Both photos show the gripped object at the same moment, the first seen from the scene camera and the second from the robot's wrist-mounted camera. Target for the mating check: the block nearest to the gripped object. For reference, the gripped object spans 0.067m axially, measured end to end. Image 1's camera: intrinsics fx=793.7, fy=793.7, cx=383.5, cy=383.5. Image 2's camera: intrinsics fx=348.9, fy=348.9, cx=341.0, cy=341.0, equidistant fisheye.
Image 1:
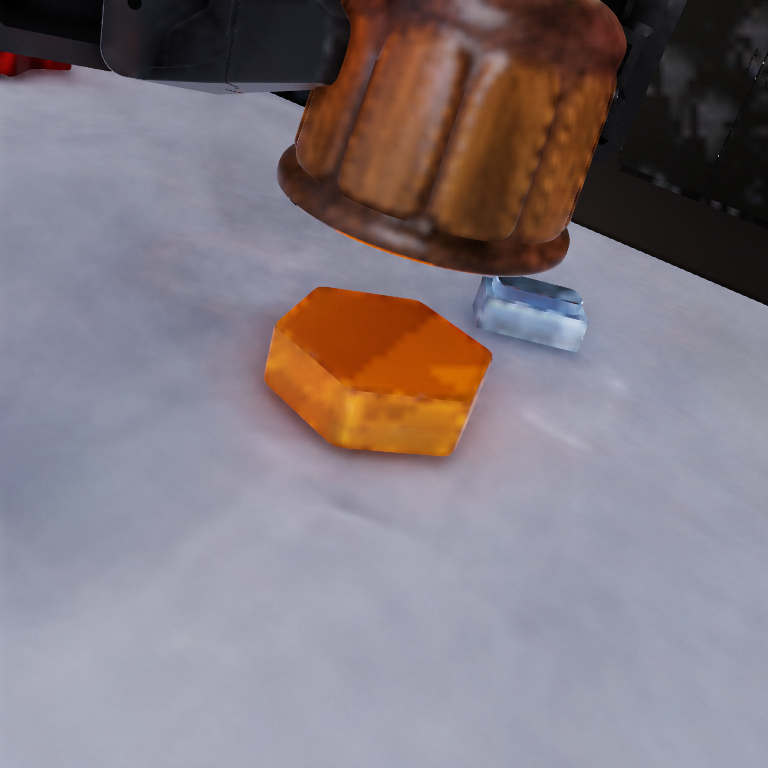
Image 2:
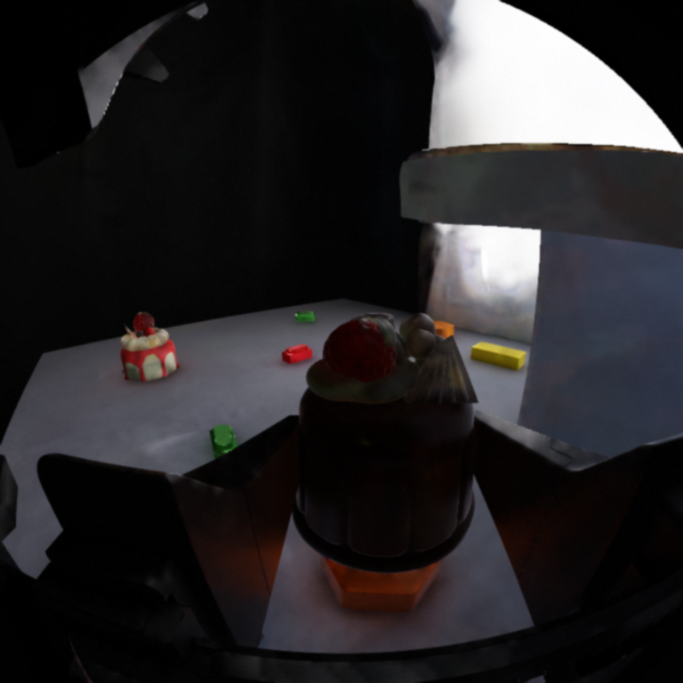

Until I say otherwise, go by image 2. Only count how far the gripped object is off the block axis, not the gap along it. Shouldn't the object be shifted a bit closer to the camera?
No
